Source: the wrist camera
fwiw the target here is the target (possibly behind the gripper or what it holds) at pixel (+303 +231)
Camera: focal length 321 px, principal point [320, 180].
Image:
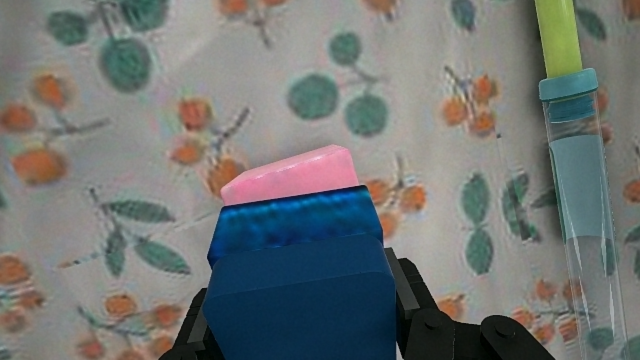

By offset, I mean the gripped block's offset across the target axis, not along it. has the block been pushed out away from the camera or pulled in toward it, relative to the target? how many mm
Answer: pushed out away from the camera, 3.2 mm

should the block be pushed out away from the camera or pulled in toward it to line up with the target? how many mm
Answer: pulled in toward the camera, 3.2 mm

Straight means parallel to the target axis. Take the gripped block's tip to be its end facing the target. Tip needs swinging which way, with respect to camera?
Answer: Away from the camera.

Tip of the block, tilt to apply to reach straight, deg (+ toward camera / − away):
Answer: -21°

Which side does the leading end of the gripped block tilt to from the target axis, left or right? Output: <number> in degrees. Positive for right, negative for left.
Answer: -1

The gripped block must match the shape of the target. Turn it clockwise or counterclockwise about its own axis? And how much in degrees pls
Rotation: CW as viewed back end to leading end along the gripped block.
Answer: Counterclockwise, 8°
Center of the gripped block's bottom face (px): [305, 247]
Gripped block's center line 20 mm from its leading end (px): [307, 279]
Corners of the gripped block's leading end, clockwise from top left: [220, 204], [366, 182], [373, 282], [254, 301]
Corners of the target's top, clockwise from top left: [216, 189], [349, 148], [384, 271], [260, 310]
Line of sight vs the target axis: 18°
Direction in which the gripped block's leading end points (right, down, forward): [-0.08, -0.50, 0.86]
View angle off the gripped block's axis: 42°
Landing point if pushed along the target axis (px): [304, 237]
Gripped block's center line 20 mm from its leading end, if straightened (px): [305, 264]
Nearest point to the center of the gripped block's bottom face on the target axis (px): [303, 241]
